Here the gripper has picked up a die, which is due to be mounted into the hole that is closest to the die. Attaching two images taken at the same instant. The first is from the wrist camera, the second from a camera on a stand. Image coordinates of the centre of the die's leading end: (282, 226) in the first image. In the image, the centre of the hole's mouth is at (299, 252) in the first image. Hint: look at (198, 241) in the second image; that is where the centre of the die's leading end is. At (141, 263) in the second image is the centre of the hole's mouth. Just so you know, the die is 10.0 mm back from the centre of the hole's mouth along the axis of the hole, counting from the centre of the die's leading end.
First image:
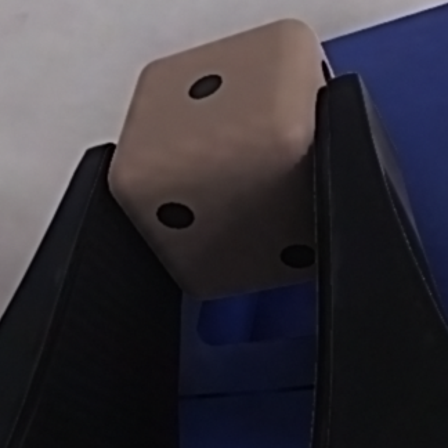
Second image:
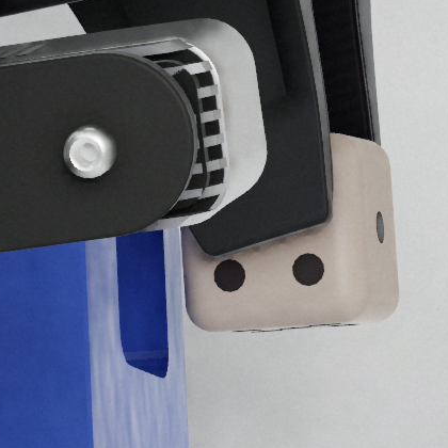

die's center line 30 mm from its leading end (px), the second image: (379, 227)
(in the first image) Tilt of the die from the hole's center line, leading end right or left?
left
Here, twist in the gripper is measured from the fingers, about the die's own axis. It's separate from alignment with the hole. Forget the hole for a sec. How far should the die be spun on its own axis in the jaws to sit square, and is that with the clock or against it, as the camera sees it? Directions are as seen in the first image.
1.7 degrees with the clock
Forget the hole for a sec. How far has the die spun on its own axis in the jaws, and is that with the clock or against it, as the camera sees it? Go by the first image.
1.7 degrees against the clock
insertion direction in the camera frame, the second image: [-0.98, 0.08, 0.18]
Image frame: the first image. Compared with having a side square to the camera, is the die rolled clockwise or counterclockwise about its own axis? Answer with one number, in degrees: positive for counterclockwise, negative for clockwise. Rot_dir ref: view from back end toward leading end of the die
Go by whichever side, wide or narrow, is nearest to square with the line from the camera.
-23.3
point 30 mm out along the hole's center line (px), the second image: (322, 250)
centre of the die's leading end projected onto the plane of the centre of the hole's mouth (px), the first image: (306, 263)
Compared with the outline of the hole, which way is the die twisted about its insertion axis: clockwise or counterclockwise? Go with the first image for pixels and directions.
It's twisted counterclockwise.
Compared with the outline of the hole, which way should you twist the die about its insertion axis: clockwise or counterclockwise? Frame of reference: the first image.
Twist it clockwise.
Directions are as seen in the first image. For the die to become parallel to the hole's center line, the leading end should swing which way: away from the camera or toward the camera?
toward
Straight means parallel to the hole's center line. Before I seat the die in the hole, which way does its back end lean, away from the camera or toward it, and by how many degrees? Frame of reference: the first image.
Toward the camera, by 1.6 degrees.
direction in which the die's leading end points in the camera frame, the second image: [-0.97, 0.08, 0.24]
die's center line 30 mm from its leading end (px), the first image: (205, 87)
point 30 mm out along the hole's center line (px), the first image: (220, 131)
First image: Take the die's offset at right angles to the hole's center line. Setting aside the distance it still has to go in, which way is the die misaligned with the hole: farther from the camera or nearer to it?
Nearer
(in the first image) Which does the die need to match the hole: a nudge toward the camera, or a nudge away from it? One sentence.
It needs a nudge away from the camera.
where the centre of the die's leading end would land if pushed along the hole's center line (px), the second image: (138, 246)
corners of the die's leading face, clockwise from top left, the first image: (214, 186), (360, 148), (366, 275), (195, 308)
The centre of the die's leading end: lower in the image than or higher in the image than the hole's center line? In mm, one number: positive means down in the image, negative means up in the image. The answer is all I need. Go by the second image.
-2.8
